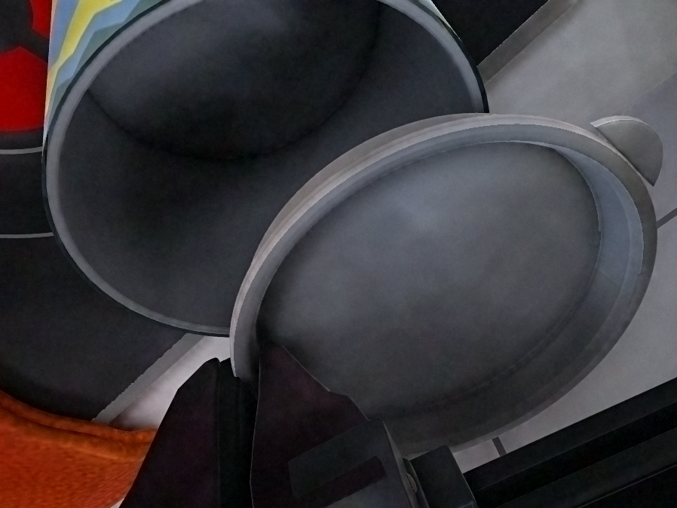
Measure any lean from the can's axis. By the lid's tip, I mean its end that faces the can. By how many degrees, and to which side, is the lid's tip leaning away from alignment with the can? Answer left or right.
4 degrees, left
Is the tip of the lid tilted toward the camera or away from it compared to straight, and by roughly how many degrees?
Away from the camera, 6°
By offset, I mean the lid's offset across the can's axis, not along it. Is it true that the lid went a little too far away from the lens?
Yes
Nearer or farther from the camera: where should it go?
nearer
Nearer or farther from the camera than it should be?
farther
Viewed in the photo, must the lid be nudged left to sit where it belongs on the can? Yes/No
Yes
